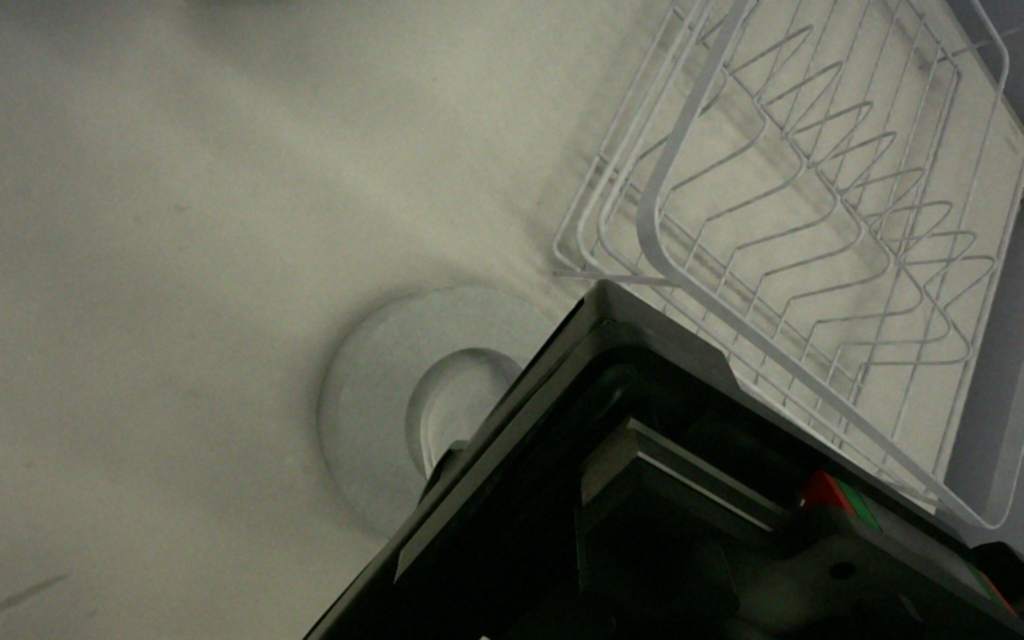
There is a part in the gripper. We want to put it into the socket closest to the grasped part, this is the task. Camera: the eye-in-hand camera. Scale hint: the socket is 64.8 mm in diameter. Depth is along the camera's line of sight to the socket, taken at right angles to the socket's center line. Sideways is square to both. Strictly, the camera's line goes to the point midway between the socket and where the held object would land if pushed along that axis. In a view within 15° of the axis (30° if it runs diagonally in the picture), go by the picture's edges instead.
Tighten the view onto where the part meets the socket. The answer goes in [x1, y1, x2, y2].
[310, 290, 640, 620]
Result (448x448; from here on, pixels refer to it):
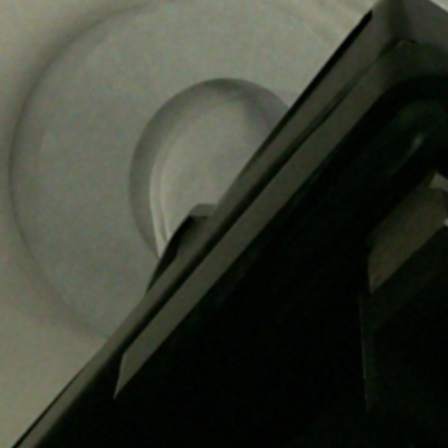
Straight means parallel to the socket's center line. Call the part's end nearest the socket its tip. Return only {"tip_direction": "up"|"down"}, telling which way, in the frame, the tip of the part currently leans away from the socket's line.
{"tip_direction": "up"}
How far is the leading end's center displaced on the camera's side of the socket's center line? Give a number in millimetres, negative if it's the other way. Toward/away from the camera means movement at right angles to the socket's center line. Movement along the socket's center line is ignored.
+0.4
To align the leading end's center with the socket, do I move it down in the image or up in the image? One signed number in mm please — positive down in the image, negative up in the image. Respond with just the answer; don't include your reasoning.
-0.1
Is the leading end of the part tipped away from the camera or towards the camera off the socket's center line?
away
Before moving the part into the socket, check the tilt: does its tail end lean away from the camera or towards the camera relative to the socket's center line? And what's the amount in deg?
15° towards
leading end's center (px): (258,190)
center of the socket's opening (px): (225,178)
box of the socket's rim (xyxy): [128, 77, 310, 278]
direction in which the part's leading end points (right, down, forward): [-0.12, -0.25, 0.96]
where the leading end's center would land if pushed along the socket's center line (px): (223,178)
